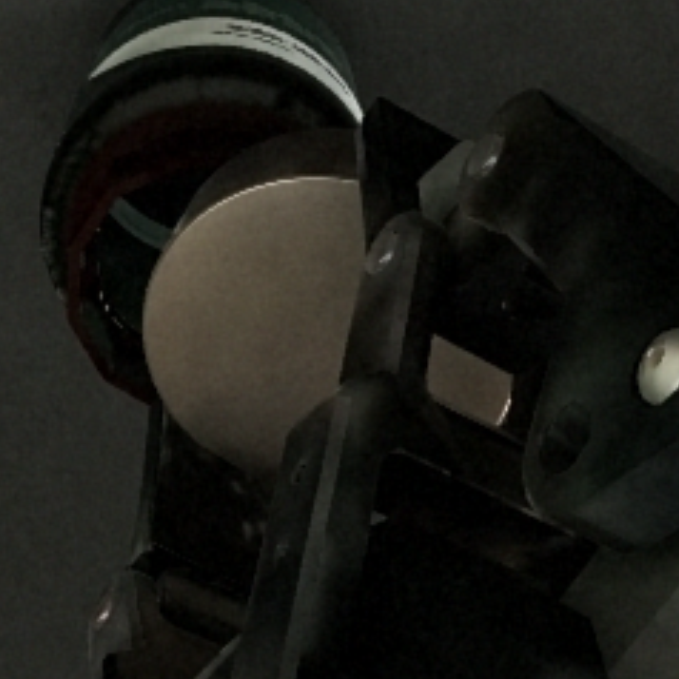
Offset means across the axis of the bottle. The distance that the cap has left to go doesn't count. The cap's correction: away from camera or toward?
Away from the camera.
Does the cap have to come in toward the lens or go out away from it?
out
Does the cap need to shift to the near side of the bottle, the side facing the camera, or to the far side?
far
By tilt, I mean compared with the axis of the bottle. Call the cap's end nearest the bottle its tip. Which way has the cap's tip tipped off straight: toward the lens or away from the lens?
Toward the lens, by 3.4°.
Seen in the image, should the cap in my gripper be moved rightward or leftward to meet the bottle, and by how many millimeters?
Leftward, 20.9 mm
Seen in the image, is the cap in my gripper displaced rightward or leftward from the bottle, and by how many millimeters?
Rightward, 20.9 mm
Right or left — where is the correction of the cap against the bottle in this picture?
Left
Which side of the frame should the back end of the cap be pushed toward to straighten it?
Right
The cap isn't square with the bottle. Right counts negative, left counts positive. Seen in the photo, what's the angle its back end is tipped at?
11.0°
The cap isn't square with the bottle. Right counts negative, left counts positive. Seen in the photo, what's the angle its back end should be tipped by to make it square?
-11.0°
